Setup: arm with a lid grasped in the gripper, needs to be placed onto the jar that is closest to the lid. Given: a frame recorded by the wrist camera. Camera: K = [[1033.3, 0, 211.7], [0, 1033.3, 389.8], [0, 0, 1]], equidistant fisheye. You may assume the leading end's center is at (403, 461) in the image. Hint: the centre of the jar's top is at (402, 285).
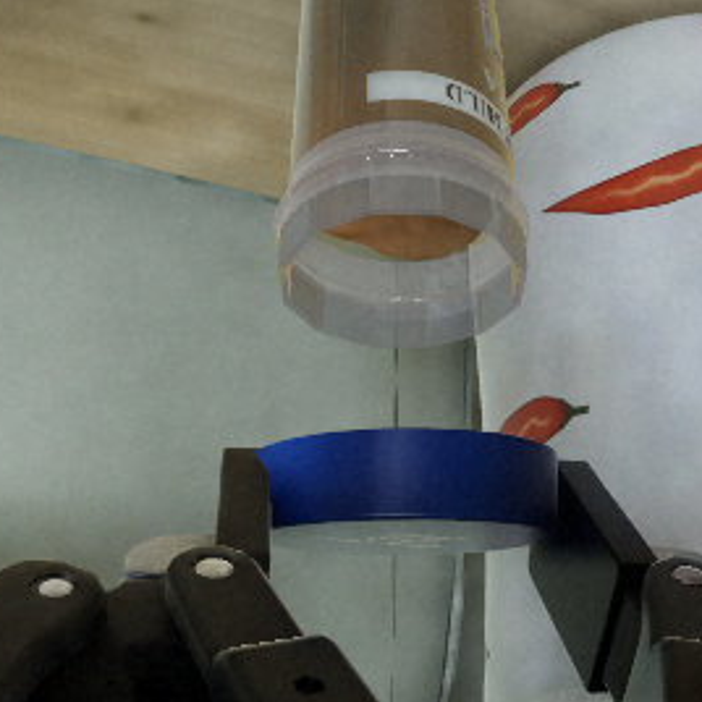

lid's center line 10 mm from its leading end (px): (404, 522)
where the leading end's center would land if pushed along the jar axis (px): (403, 293)
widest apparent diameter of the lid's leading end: 308 px
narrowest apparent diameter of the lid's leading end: 60 px
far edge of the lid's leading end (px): (403, 487)
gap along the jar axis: 32.6 mm
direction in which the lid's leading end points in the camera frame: [0.03, -0.97, 0.26]
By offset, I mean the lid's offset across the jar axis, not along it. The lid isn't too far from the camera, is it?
Yes, it is.
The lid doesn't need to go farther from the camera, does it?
No, it doesn't.
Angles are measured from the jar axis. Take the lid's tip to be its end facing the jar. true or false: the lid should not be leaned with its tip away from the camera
false
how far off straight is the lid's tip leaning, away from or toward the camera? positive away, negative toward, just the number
-13°
